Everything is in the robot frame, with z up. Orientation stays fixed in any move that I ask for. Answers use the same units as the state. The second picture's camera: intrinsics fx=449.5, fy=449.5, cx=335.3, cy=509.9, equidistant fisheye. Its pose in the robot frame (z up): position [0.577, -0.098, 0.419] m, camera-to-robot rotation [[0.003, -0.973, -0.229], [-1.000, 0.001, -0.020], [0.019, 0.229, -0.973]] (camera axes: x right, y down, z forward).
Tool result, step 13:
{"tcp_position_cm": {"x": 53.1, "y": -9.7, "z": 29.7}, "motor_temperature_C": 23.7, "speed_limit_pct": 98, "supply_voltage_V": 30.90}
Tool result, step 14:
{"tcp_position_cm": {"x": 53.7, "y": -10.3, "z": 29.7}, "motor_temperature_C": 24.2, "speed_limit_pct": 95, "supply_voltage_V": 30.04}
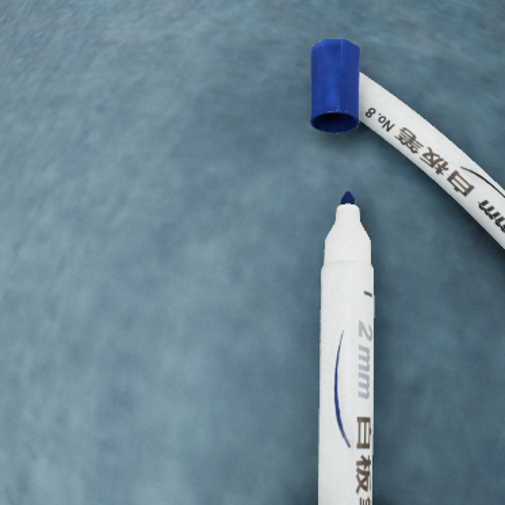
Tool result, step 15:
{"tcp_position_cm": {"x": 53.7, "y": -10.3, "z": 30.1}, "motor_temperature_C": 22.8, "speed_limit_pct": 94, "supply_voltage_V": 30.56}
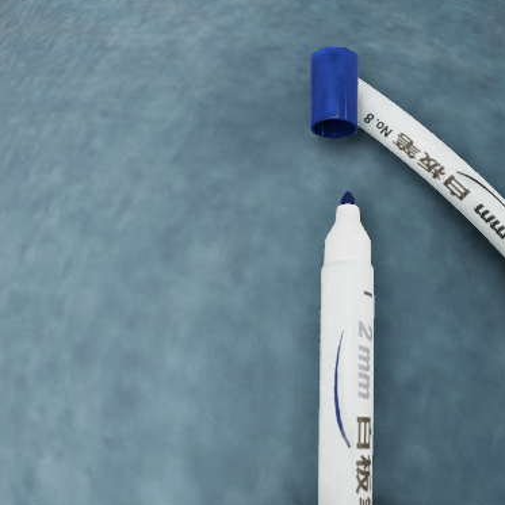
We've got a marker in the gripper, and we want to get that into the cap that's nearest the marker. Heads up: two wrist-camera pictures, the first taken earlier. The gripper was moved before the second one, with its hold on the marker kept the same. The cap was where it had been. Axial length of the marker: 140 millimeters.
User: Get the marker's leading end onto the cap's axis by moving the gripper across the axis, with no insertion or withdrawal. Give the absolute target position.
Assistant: {"x": 53.7, "y": -9.9, "z": 29.9}

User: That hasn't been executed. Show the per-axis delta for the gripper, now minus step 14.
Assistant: {"x": 0.0, "y": 0.0, "z": 0.4}
